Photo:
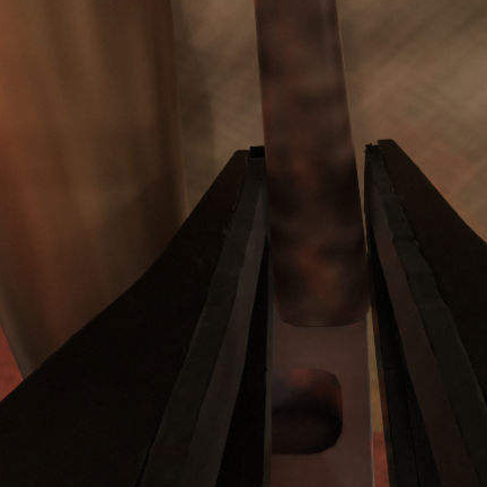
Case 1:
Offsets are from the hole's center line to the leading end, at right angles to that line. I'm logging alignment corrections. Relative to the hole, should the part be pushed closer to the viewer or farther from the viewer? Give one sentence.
It should be pushed farther from the viewer.
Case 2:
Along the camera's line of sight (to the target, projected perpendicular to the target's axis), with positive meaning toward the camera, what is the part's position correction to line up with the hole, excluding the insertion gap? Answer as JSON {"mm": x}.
{"mm": -2.1}
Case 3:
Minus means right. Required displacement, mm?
7.9 mm
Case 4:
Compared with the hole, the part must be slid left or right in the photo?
Left
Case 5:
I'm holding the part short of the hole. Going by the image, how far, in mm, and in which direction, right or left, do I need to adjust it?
7.9 mm, left
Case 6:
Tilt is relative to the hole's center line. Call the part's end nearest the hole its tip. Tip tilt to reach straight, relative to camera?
6.9° away from the camera.
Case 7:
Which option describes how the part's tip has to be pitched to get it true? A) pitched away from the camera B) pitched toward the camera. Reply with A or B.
A
